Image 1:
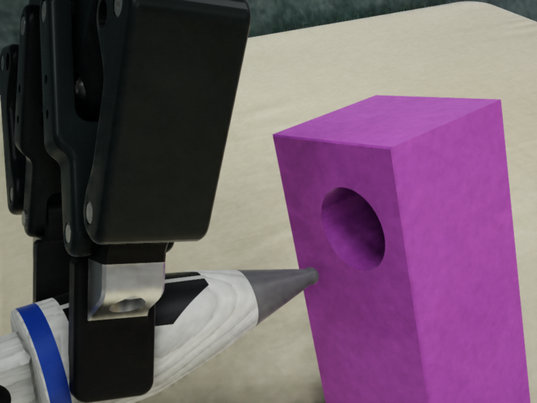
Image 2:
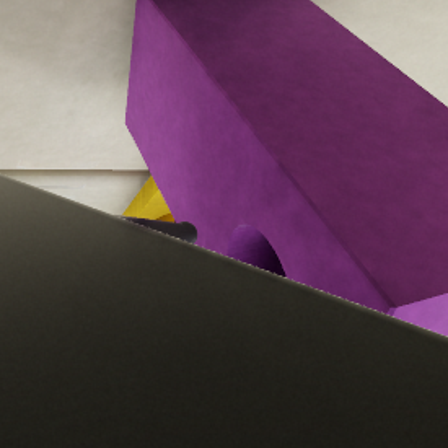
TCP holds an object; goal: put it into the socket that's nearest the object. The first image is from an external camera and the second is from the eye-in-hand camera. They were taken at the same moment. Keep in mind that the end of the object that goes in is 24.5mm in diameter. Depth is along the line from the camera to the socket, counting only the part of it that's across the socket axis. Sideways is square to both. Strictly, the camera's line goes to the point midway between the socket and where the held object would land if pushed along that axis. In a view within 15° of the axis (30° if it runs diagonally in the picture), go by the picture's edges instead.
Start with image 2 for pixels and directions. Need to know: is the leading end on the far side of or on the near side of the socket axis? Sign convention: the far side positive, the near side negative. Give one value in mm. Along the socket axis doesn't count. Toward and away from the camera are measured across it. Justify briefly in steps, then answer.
Image 2: leading end at [195, 232], socket at [257, 287]
Image 1: leading end at [317, 273], socket at [351, 229]
Let g be the gap along the axis, d the offset away from image 2's camera, and s the offset downward in image 2
s ≈ -15.4 mm
In image 2 it looks 10.2 mm out along the axis: 0.9 g + 0.44 d + 0.03 s = 10.2
In image 1 it looks 8.0 mm across the axis (down is positive): 0.89 d - 0.46 s = 8.0
Solving: g = 11.3 mm, d = 1.0 mm
So: 1.0
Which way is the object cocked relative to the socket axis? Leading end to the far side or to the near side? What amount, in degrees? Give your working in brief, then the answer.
If it were straight, the object would be seen about 68° from end-on
It's seen about 60° from end-on
Its tail end leans 68 - 60 = 8° to the near side, so its leading end points to the far side
So: 8 degrees to the far side
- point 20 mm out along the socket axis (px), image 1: [307, 252]
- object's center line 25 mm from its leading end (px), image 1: [253, 295]
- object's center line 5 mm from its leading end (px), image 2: [177, 235]
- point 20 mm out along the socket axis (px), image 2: [178, 306]
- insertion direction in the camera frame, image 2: [0.95, -0.12, 0.30]
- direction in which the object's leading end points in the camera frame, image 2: [0.90, -0.07, 0.44]
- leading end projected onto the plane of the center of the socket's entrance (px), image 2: [238, 223]
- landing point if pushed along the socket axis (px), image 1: [341, 260]
